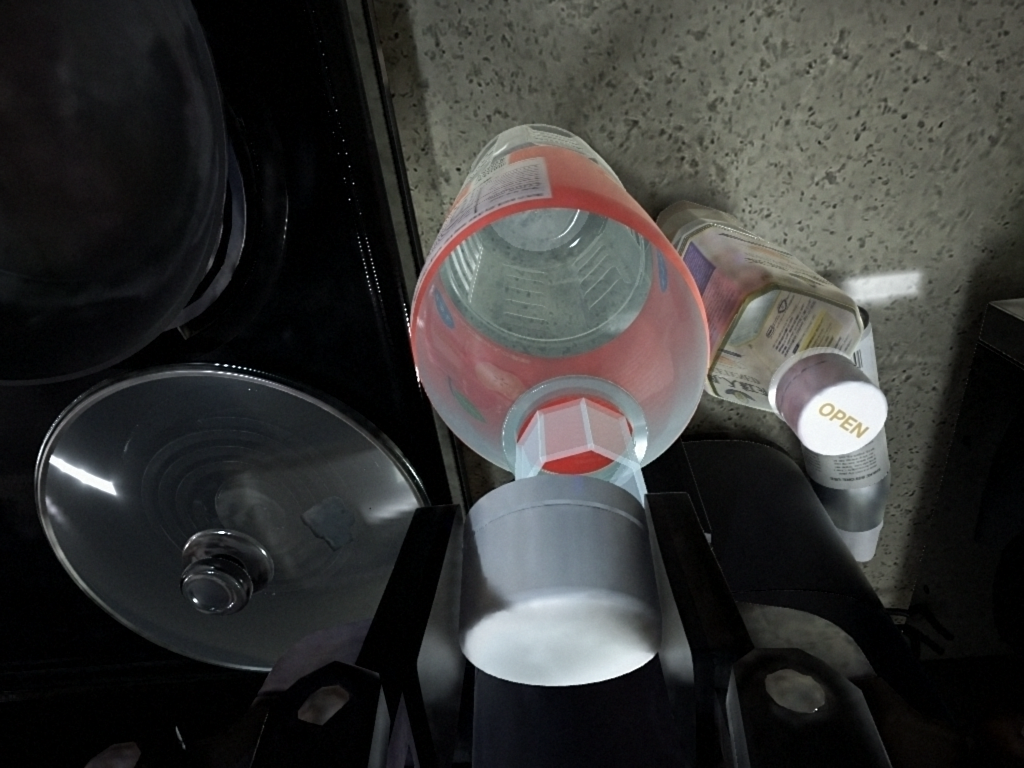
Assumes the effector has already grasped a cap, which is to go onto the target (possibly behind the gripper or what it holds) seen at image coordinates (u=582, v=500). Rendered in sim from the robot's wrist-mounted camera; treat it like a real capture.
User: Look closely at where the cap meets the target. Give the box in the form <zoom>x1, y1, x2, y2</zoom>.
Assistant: <zoom>300, 320, 690, 710</zoom>
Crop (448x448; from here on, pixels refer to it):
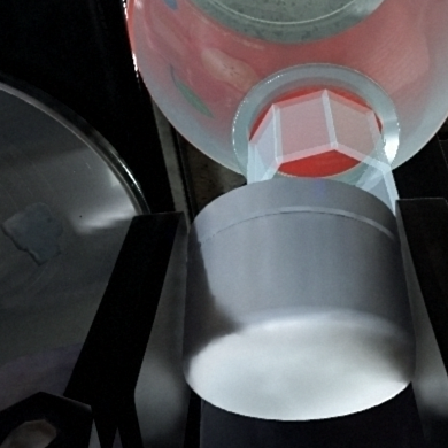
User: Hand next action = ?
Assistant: Swing the cap's back end 15 deg towards the camera, pivoting on its leading end. Shift the cap 5.5 mm right and 4.1 mm away from the camera. Then slide it straight on.
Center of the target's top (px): [325, 207]
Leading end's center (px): [293, 240]
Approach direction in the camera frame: [0.01, -0.47, 0.88]
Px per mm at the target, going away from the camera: 4.8
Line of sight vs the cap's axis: 56 deg
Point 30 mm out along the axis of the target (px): [346, 357]
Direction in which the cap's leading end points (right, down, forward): [-0.01, -0.68, 0.74]
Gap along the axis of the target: 12.1 mm
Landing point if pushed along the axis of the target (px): [289, 190]
